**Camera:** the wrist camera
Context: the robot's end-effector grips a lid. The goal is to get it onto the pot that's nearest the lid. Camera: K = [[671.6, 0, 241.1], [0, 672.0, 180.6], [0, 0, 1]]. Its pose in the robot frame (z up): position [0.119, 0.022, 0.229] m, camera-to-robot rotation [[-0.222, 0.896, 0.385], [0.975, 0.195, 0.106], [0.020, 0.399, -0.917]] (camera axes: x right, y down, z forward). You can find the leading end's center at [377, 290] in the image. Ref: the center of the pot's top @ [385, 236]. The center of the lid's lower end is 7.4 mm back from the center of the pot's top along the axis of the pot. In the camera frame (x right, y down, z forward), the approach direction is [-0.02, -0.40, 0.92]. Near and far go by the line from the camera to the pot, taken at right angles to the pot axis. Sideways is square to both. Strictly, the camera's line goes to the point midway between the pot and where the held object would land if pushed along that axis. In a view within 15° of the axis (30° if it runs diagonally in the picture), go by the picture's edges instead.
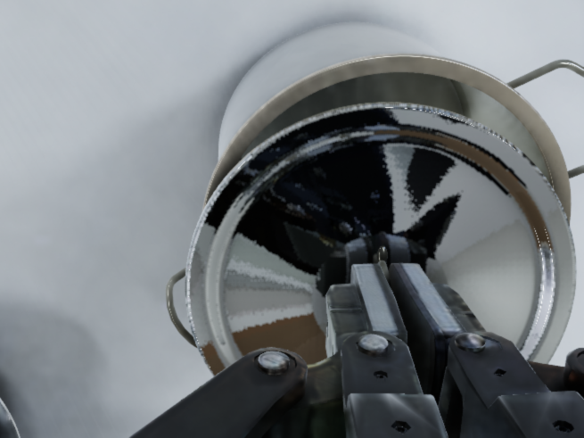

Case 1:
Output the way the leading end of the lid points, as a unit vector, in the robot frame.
[0.10, 0.07, -0.99]

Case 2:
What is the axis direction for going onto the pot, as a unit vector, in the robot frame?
[0.00, 0.00, -1.00]

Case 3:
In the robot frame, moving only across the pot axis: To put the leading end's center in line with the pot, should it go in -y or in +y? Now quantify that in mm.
+y, 0.1 mm

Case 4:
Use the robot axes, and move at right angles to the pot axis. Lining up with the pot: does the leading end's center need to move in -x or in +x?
-x

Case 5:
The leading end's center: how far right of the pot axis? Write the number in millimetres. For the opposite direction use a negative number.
-7.3

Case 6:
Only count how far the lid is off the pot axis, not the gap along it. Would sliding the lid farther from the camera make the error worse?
Yes

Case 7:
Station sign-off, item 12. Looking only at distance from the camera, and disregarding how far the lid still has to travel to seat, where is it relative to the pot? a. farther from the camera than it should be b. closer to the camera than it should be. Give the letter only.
a

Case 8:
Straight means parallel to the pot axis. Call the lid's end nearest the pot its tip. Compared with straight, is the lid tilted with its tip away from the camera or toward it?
It's tilted with its tip away from the camera.
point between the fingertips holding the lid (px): [382, 299]
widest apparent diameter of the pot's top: 377 px
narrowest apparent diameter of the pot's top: 321 px
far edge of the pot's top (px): [439, 372]
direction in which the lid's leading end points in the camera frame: [0.03, -0.30, 0.95]
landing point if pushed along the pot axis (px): [371, 275]
